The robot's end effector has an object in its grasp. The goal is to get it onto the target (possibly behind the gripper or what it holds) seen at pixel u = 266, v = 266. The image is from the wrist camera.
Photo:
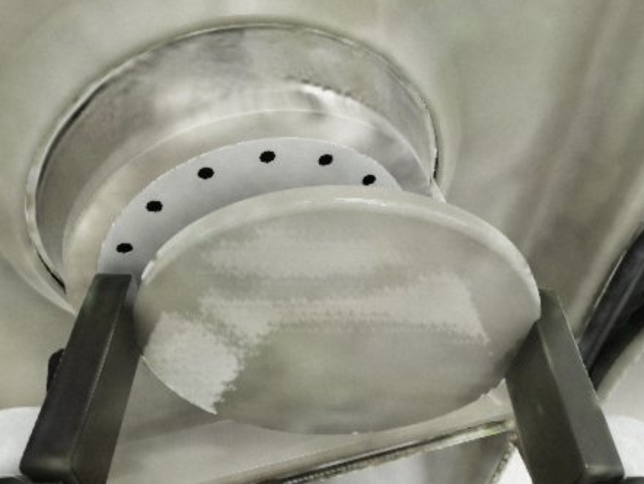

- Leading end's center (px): (337, 325)
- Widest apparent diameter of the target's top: 322 px
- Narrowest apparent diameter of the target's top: 212 px
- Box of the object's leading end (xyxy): [136, 183, 534, 416]
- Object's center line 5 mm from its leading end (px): (337, 346)
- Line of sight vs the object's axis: 56.7 deg
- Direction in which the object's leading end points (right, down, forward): [-0.02, -0.65, 0.76]
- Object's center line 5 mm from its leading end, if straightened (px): (344, 345)
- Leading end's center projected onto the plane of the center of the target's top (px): (319, 273)
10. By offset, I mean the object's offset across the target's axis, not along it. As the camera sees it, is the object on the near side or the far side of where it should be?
the far side
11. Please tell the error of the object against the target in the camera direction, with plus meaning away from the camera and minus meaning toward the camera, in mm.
+7.7 mm
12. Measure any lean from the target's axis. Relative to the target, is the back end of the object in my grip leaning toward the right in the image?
No
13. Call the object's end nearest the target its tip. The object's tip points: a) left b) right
b
